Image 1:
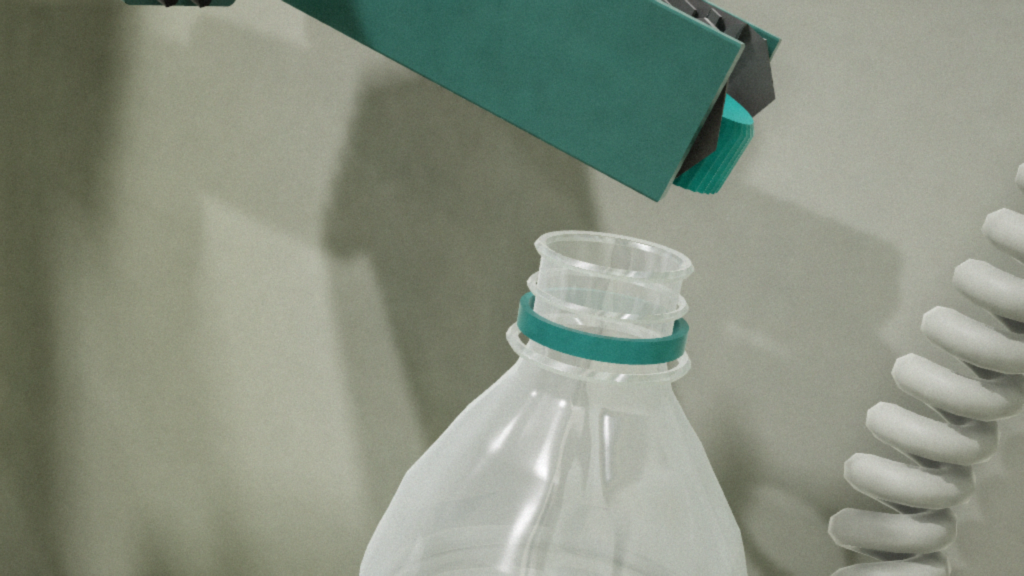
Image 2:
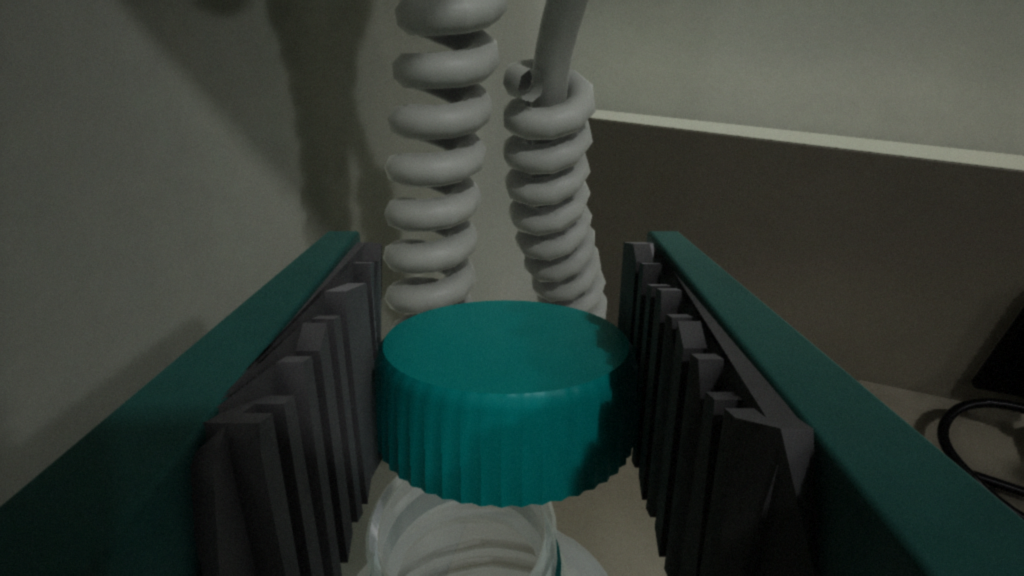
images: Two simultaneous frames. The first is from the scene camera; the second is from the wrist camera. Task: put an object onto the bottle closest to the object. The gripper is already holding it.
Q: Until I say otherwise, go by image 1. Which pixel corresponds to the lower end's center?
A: [634, 138]
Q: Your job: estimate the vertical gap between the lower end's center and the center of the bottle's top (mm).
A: 20.4 mm
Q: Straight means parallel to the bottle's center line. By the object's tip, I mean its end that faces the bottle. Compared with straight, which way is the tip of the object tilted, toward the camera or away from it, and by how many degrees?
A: Away from the camera, 6.6°
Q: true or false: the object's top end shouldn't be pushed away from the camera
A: false
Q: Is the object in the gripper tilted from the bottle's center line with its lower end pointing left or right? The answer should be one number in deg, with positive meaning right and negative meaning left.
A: -21.6
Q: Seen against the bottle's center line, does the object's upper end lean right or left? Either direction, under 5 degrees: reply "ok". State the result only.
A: Right
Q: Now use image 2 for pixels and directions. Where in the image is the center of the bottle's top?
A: [461, 524]
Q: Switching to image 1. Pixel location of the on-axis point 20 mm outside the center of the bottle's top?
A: [634, 135]
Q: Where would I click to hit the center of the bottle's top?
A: [614, 250]
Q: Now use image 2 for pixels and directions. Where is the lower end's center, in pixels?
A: [505, 426]
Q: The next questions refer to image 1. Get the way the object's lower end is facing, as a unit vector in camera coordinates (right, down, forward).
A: [-0.48, 0.79, 0.38]
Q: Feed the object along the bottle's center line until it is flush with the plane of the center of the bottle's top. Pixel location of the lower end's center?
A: [613, 259]
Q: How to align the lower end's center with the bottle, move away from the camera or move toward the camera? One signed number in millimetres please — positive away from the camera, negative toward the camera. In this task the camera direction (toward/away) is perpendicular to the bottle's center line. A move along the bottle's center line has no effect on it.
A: 7.1
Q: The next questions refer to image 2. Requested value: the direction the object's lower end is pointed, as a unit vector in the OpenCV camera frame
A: [-0.01, 0.96, 0.29]
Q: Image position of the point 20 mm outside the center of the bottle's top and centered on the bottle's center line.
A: [450, 440]
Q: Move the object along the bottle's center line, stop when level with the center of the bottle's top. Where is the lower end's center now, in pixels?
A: [508, 512]
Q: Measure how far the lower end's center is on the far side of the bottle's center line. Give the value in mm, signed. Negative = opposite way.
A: 1.0
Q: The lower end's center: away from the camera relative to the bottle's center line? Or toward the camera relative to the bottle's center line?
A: Away
